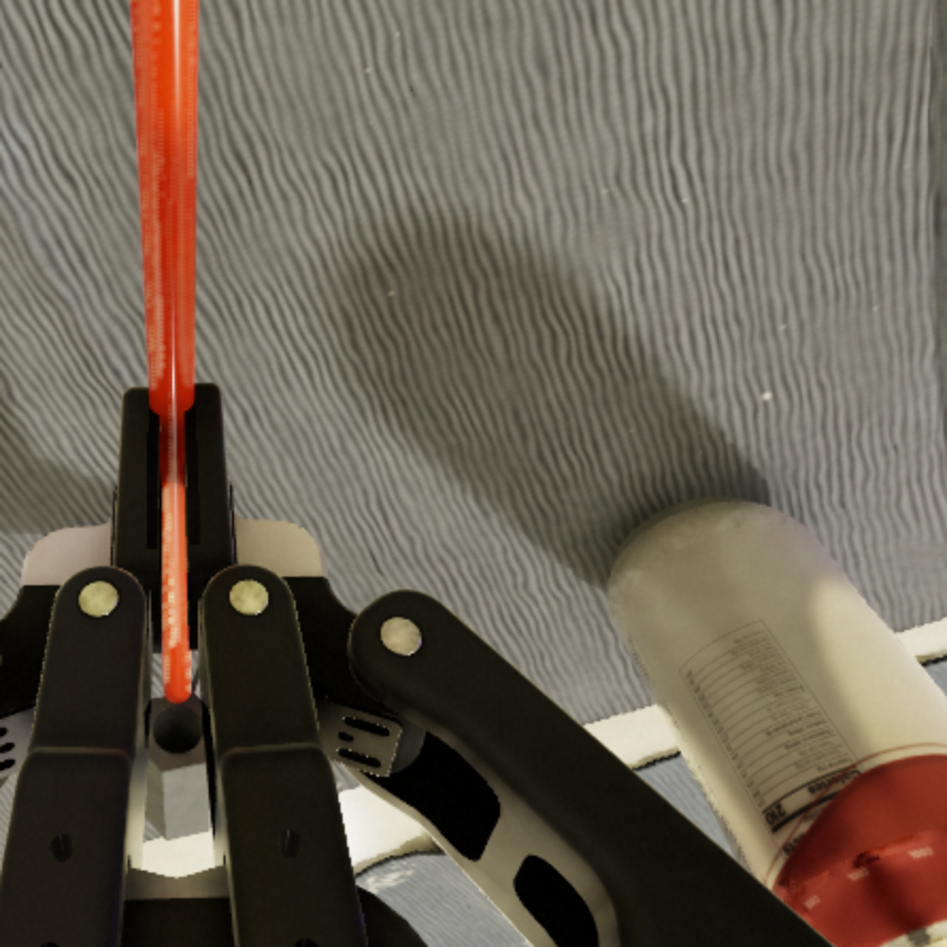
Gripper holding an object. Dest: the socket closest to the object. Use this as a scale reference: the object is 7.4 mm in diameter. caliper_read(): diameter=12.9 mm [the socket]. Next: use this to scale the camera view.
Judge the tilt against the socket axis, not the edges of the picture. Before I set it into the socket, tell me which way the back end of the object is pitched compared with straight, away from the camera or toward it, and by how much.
Toward the camera by 14.6°

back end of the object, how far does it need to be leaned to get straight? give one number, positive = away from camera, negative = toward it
+14.6°

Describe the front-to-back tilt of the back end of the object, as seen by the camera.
Leaning toward the camera

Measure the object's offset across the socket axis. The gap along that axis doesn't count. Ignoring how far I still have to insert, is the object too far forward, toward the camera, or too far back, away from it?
It's too far back.

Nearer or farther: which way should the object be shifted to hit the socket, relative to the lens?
Nearer
